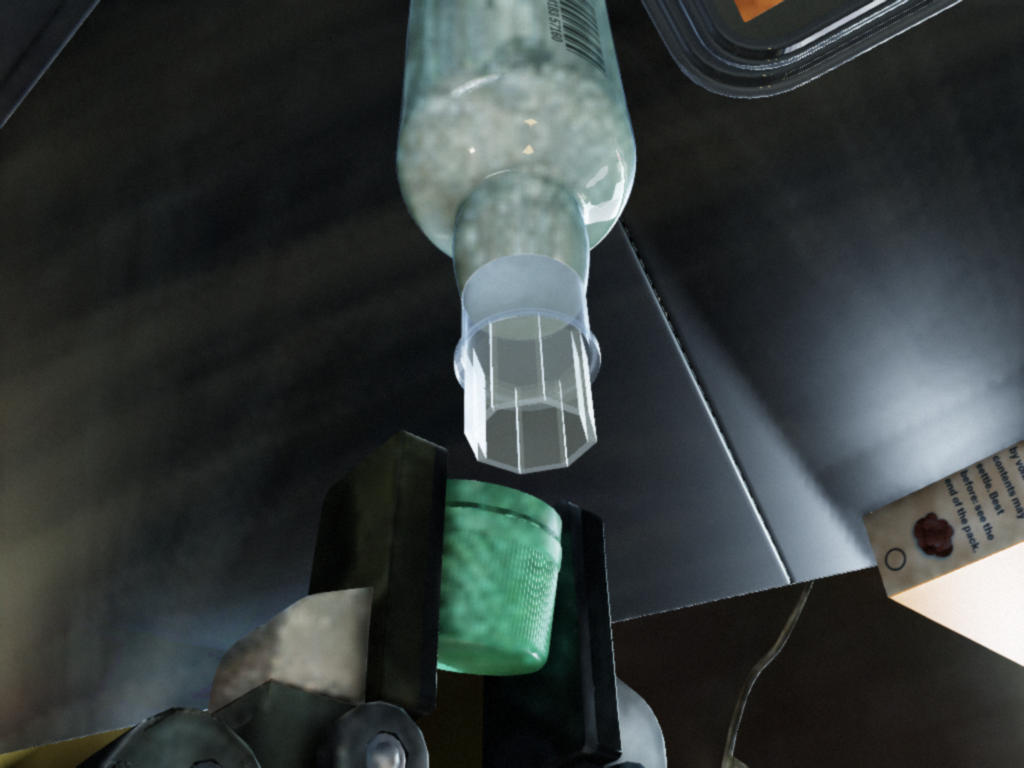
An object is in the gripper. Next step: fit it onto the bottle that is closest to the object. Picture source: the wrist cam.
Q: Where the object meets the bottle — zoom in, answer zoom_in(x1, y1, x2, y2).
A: zoom_in(330, 318, 780, 768)
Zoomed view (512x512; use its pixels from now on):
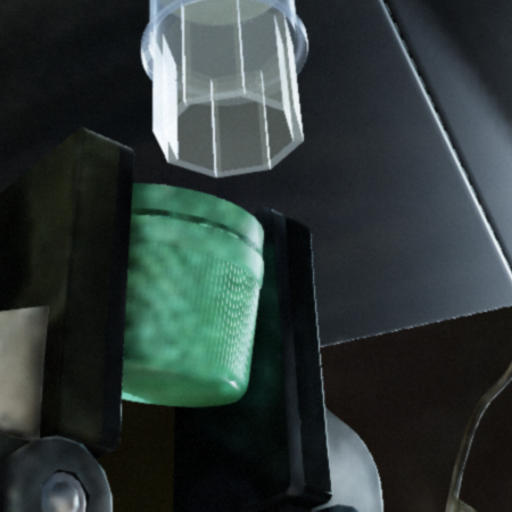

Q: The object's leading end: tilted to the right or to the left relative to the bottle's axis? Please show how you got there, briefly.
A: Leading end at (169, 221)
20 mm back along its center line: (144, 376)
If it were straight, that would be at (170, 368)
The difference has a component of 27.6 px to the left
At about 8.36 px/mm, that's 27.6 / 8.36 = 3.3 mm
Its rear end leans asin(3.3 / 20) = 9° that way, so its leading end points to the right
So: right

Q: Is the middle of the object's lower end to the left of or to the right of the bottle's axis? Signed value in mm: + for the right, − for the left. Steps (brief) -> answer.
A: Leading end at (169, 221), bottle at (229, 136)
Gap along the axis ≈ 11.6 mm
Pushed straight on, it lands at (168, 148)
Its miss has a component of 61.1 px to the left
Scale that way ≈ 7.28 px/mm
Offset = 61.1 / 7.28 = 8.4 mm
So: -8.4

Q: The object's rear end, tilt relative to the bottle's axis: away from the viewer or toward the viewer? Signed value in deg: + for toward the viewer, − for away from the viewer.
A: -10

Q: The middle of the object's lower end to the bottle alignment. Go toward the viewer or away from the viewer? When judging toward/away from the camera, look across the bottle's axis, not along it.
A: toward

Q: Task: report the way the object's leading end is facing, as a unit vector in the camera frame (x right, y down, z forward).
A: [0.13, -0.86, 0.48]

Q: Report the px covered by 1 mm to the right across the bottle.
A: 7.3

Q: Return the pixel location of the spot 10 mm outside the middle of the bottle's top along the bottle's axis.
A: (232, 198)

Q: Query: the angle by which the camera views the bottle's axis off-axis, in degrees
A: 55°
